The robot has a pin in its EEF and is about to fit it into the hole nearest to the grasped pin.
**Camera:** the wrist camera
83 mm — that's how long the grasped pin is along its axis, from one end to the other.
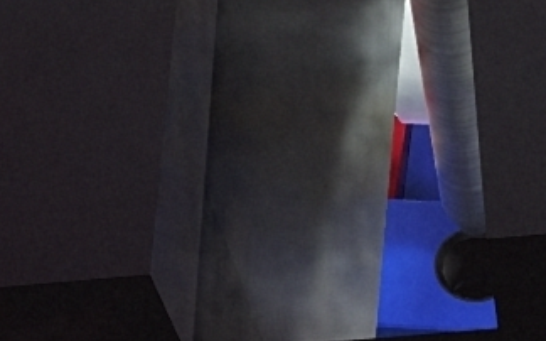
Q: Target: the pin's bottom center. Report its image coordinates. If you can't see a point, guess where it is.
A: [475, 219]
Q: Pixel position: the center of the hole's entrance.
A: [476, 264]
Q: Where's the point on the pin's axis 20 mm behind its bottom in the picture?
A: [463, 122]
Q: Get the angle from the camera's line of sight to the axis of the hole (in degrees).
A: 31 deg
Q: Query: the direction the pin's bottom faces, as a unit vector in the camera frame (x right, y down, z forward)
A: [0.09, 0.67, 0.74]
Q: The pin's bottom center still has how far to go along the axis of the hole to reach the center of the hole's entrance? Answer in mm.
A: 2.7 mm
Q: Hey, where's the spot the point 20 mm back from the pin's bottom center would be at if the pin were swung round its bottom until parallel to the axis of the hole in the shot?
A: [462, 112]
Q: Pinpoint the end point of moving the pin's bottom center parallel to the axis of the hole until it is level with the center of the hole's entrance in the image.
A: [476, 232]
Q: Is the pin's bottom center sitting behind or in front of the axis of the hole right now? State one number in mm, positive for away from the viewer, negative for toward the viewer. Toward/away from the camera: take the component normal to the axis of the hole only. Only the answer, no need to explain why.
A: 4.0
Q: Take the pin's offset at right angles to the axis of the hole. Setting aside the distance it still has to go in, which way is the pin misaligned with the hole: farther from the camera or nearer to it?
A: Farther
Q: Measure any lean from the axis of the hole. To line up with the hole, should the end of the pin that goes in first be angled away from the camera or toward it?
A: toward
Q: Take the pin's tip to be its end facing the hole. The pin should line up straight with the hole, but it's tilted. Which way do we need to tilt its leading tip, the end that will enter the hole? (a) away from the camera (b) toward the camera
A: b
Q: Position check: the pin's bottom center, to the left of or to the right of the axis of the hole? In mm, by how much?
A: right, 0.5 mm
